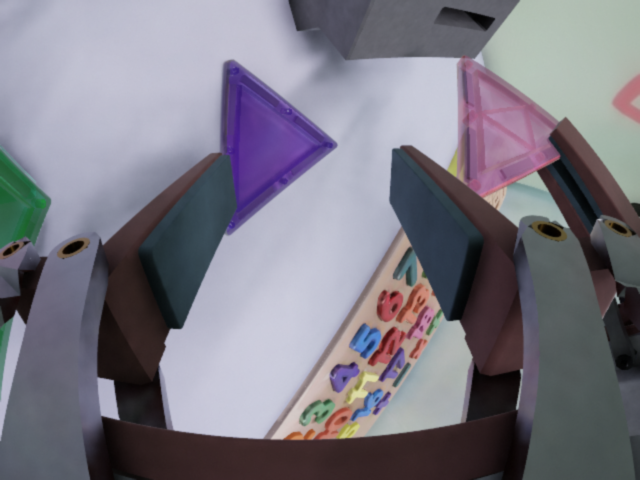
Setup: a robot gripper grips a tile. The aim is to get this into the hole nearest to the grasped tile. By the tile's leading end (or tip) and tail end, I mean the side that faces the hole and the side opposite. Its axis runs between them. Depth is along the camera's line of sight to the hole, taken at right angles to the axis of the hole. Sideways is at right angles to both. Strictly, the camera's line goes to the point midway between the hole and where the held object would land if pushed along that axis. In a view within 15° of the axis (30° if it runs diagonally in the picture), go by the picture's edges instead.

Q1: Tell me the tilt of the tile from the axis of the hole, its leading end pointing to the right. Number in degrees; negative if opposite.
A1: -1
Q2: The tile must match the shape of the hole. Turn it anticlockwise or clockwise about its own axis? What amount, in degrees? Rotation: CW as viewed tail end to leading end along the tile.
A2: Anticlockwise, 1 deg
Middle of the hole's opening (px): (467, 20)
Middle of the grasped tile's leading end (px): (460, 59)
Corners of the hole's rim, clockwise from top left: (443, 6), (495, 18), (485, 31), (432, 23)
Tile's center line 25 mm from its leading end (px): (499, 105)
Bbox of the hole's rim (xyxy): [432, 6, 495, 31]
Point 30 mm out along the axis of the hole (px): (512, 67)
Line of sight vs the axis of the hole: 60 deg
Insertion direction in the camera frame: [-0.44, -0.87, 0.21]
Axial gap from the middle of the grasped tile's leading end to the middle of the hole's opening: 16.8 mm
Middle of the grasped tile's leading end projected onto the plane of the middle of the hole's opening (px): (435, 33)
